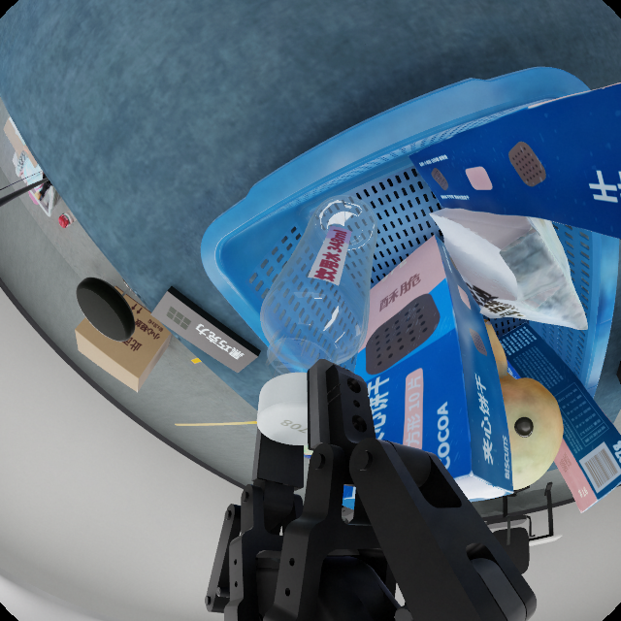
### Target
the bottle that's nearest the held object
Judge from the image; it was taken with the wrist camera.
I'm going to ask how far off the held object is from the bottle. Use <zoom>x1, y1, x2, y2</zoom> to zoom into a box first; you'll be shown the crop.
<zoom>210, 300, 380, 470</zoom>
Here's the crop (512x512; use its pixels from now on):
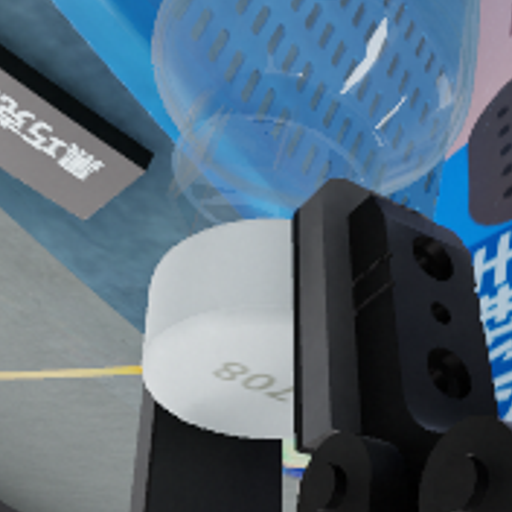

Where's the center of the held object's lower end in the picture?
(272, 290)

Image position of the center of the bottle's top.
(259, 226)

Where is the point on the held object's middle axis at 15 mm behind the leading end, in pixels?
(272, 378)

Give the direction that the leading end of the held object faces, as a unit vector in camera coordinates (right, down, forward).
[-0.02, -0.62, 0.79]

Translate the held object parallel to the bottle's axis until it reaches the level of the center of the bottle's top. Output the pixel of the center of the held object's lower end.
(289, 235)

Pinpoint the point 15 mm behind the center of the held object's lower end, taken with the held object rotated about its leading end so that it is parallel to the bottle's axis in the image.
(245, 378)

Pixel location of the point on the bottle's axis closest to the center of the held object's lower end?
(241, 280)

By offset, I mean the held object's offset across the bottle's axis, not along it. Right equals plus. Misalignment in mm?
4.8 mm

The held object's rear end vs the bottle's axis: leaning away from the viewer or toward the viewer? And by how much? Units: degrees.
Toward, 6 degrees

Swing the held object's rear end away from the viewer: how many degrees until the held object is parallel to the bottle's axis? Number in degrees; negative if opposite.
6

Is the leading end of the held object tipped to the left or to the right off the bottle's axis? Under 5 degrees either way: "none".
Left

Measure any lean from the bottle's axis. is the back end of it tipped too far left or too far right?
right

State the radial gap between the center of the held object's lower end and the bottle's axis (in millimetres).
4.8 mm
